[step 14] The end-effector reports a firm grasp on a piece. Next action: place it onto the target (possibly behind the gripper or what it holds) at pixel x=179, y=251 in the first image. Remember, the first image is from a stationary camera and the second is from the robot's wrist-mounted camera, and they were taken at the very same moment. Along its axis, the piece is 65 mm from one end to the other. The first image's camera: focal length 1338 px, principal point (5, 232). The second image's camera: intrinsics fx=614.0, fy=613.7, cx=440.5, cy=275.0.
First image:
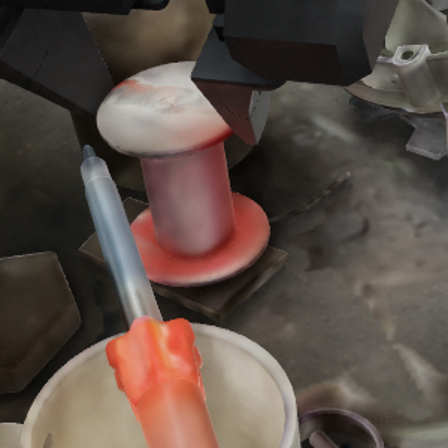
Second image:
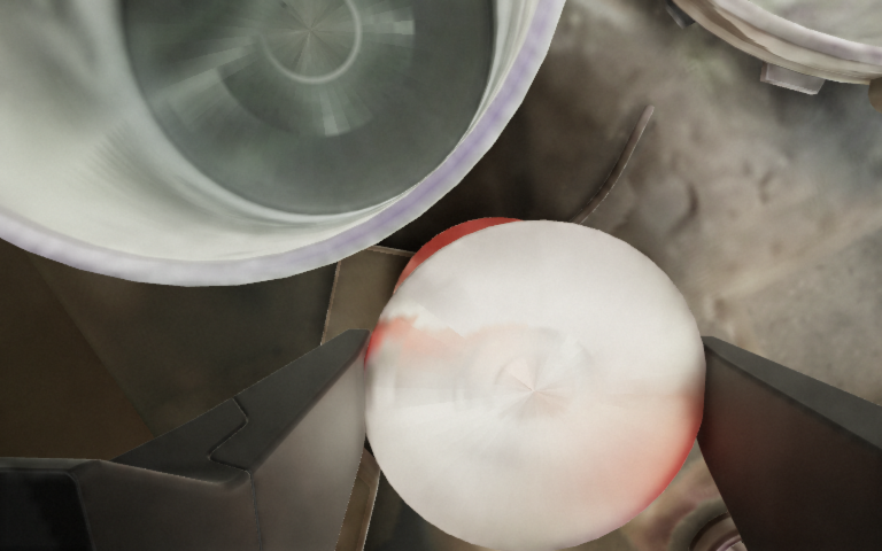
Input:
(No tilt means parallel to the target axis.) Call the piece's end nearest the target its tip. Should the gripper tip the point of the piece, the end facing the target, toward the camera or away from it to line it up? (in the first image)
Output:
Away from it
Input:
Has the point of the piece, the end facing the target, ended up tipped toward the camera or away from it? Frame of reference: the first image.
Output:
Toward the camera
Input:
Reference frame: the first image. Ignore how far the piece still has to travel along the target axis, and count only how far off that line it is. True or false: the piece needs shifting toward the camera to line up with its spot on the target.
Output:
False
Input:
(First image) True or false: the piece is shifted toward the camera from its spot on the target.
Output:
True
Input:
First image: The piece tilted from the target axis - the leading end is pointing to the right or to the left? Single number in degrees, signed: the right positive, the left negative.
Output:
-1
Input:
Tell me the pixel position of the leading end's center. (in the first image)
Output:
(197, 239)
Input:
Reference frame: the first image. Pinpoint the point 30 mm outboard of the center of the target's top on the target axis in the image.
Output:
(166, 198)
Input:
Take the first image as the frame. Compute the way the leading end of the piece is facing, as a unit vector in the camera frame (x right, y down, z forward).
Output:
[0.24, 0.74, 0.63]
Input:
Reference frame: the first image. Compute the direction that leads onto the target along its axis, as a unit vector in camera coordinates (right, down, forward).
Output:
[0.25, 0.69, 0.68]
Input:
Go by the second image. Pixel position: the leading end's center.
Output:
(493, 320)
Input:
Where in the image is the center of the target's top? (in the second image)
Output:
(465, 328)
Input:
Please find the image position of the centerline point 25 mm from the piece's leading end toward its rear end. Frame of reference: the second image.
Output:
(503, 340)
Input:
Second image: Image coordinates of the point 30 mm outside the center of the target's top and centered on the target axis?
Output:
(474, 362)
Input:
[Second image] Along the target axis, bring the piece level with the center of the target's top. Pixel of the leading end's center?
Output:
(491, 315)
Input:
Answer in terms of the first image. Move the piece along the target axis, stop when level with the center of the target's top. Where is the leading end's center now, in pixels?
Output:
(199, 248)
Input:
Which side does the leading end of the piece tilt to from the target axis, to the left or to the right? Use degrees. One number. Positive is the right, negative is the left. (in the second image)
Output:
0
